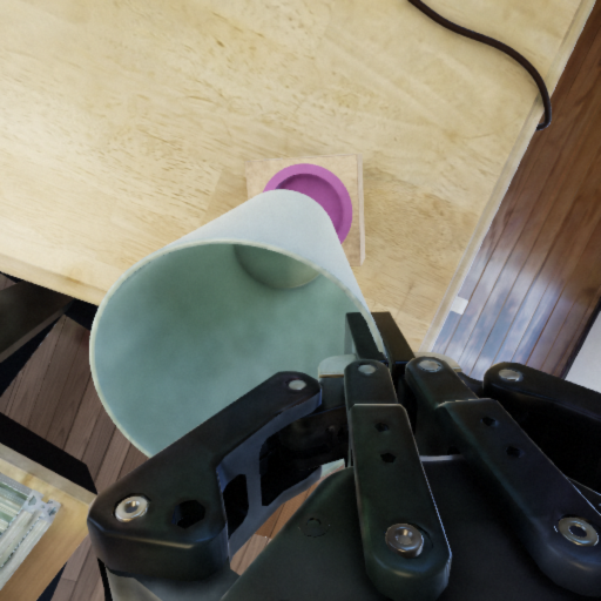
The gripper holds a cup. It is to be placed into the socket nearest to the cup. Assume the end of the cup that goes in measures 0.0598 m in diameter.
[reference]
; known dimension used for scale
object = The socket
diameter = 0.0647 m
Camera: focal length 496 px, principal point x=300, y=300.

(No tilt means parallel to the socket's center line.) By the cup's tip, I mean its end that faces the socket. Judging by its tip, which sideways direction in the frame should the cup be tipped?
Right

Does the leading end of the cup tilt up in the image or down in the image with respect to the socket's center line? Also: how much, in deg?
Up, 7°

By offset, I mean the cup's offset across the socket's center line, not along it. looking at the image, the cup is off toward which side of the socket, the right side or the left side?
the right side

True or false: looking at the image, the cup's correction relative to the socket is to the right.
False

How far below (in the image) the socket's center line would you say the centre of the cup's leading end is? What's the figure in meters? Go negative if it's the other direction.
-0.0088

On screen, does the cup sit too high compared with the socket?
Yes

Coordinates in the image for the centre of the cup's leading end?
x=283, y=241

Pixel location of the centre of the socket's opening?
x=304, y=213

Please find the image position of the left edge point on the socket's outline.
x=268, y=211

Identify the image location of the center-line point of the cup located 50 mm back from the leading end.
x=271, y=277

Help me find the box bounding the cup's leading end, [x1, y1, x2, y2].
[231, 188, 335, 289]

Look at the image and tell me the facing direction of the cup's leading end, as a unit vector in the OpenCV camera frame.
[0.08, -0.43, 0.90]

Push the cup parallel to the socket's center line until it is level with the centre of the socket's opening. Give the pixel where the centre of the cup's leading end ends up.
x=333, y=203

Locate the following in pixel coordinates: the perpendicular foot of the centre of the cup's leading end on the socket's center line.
x=240, y=254
